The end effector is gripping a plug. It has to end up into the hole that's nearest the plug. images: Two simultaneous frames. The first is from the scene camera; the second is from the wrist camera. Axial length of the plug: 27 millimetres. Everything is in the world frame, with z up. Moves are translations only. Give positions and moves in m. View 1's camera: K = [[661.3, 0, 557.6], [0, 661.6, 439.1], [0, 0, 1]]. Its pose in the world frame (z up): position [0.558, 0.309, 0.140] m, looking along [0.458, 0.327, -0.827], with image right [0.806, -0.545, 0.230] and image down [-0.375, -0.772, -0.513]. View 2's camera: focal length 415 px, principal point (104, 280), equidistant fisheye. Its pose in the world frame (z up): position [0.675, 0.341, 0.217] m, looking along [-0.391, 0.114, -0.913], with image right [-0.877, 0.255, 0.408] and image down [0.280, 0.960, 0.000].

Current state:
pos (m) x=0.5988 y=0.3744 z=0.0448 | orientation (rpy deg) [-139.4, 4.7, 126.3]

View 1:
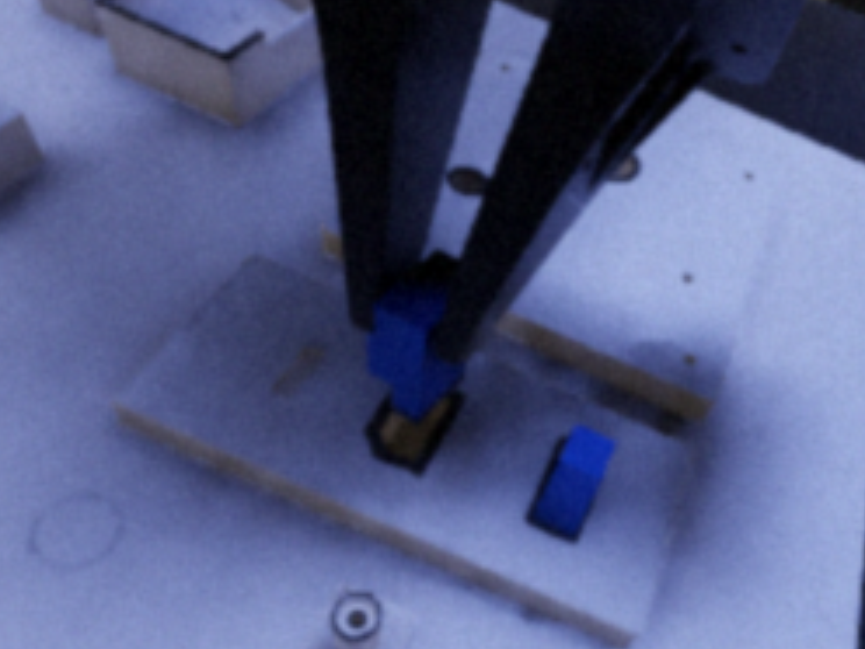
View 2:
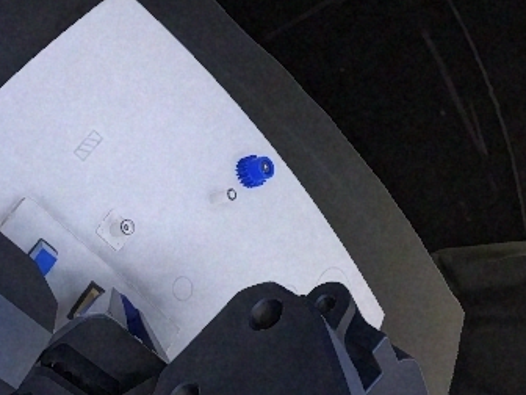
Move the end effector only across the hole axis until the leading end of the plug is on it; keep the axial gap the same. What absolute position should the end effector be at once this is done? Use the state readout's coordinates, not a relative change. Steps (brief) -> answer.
Now at x=0.5988 y=0.3744 z=0.0448
Move by x=-0.0014 y=0.0008 z=0.0000
x: 0.5988 - 0.0014 = 0.5974
y: 0.3744 + 0.0008 = 0.3752
z: 0.0448 + 0.0000 = 0.0448
=> x=0.5974 y=0.3752 z=0.0448

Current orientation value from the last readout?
[-139.4, 4.7, 126.3]
